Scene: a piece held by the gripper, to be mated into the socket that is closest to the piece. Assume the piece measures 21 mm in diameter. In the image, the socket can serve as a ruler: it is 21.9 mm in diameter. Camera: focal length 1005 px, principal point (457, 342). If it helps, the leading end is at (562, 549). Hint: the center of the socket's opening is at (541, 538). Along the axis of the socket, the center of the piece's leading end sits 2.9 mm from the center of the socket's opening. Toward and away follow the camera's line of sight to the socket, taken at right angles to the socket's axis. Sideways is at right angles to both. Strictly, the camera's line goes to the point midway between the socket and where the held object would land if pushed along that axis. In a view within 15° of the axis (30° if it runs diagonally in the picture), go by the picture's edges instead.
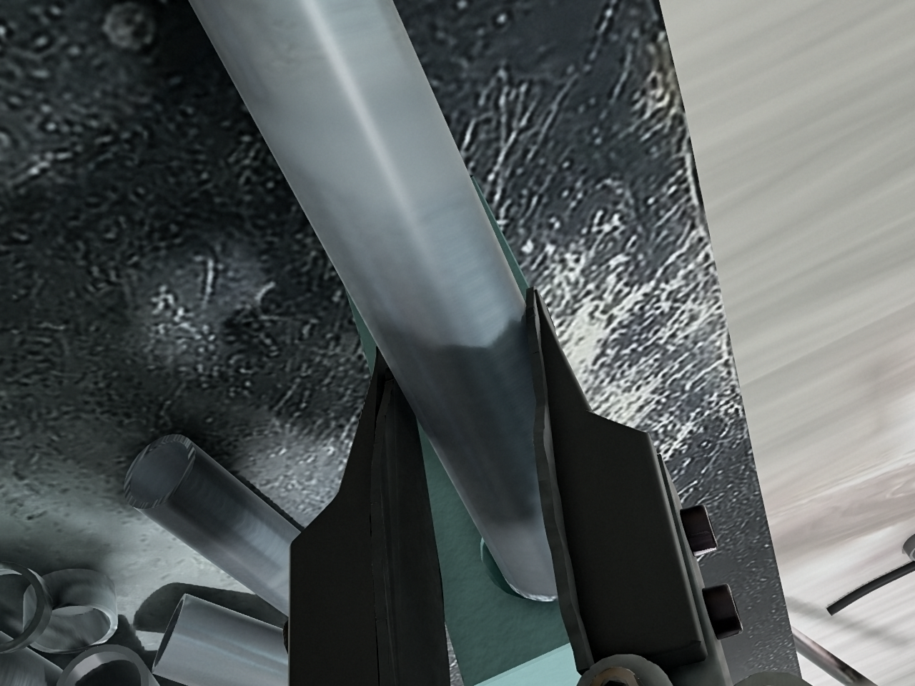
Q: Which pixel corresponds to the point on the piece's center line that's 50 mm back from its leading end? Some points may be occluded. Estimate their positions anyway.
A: (443, 307)
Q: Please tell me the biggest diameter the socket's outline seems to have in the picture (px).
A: 130 px
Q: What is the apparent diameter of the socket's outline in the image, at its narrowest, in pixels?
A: 112 px
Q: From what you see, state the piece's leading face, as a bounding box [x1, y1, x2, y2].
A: [502, 501, 625, 601]
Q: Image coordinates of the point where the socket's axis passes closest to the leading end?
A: (536, 530)
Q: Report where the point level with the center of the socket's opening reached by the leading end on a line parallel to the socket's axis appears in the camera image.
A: (567, 557)
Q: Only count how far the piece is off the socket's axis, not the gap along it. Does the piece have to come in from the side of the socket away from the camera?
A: No
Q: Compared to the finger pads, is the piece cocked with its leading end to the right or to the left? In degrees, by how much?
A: right, 0.3 degrees
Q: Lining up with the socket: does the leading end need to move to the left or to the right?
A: left
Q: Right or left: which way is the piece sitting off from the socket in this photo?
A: right
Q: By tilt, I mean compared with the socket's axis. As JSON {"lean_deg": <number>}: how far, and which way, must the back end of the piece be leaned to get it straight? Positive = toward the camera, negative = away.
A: {"lean_deg": 14.9}
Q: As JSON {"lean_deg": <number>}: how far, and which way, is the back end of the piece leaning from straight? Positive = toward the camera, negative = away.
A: {"lean_deg": -14.9}
